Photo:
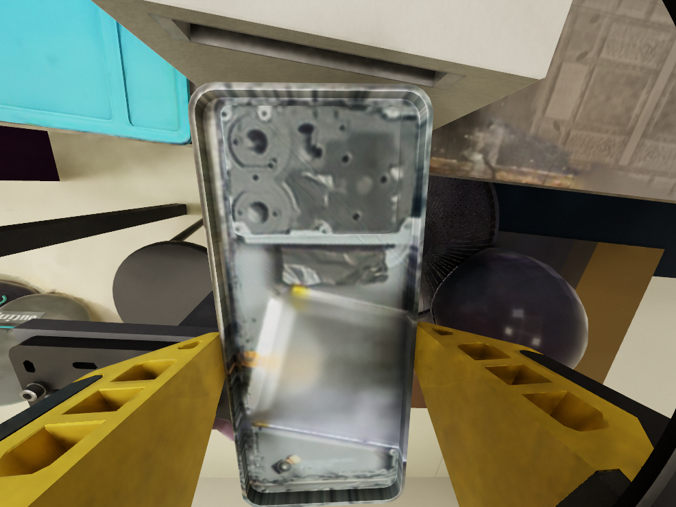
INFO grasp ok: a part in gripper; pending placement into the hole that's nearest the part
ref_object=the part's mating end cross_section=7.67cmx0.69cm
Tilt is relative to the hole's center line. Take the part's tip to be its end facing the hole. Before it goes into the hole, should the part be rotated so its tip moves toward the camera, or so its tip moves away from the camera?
It should be rotated so its tip moves toward the camera.
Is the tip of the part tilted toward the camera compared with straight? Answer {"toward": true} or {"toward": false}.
{"toward": false}
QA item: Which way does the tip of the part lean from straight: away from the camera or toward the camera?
The tip leans 6° away from the camera.
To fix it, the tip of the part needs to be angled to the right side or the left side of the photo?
It needs to be angled to the right side.
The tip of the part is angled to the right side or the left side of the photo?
It is angled to the left side.
